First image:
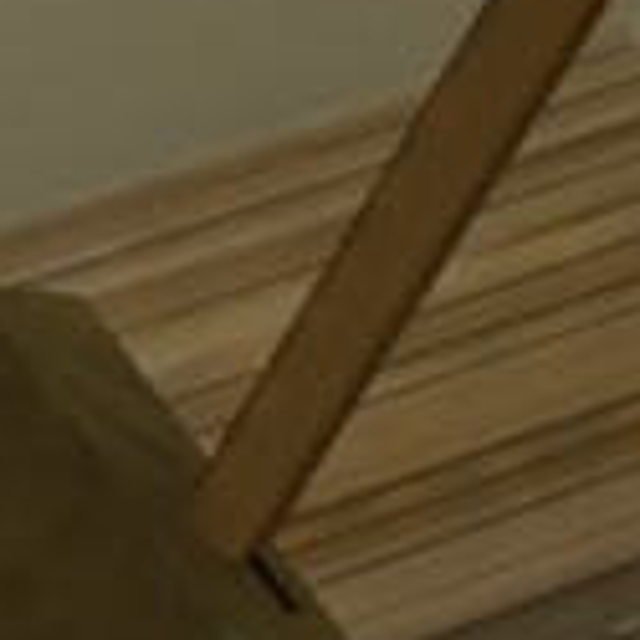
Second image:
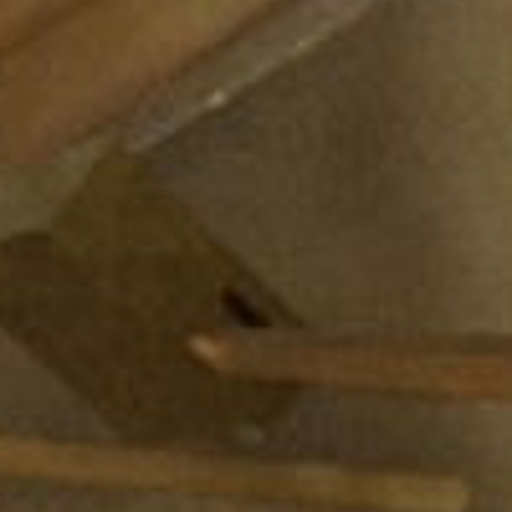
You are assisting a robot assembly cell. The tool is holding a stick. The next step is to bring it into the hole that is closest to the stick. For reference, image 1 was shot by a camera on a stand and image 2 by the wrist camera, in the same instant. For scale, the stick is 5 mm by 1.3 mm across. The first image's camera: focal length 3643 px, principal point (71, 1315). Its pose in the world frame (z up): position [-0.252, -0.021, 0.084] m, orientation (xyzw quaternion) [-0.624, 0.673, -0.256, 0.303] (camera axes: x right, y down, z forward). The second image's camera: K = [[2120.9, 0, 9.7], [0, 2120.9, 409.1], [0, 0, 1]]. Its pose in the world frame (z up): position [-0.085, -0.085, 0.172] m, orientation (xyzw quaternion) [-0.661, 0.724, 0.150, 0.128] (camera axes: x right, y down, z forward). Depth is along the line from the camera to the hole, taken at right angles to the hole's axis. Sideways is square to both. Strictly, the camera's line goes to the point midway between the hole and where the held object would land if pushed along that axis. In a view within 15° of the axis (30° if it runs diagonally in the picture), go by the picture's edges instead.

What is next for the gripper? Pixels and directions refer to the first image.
Tilt the stick's tail end 10° right and 8° farther from the camera, pivoting on its leading end. Shift the stick 3 mm right and 5 mm farther from the camera. Then push it straight in.

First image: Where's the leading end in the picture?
(214, 543)

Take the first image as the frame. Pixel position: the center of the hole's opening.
(265, 573)

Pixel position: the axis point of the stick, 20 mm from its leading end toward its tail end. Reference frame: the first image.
(405, 232)

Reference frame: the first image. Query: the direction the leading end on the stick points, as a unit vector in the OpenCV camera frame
[-0.45, 0.63, 0.63]

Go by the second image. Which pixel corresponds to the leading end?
(208, 351)

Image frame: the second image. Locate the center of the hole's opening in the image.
(245, 314)

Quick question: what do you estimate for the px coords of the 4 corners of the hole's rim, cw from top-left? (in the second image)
(231, 285), (272, 326), (260, 342), (218, 302)

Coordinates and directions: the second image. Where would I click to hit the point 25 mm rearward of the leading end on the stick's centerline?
(284, 355)

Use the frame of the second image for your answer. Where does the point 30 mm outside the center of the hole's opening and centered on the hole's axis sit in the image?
(416, 291)

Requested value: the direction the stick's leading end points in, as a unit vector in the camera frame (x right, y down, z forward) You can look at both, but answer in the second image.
[-0.16, -0.04, 0.99]

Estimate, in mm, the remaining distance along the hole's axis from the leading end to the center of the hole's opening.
1 mm

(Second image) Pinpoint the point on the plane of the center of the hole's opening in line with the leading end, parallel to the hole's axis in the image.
(203, 351)

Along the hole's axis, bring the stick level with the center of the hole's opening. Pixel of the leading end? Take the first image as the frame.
(200, 557)
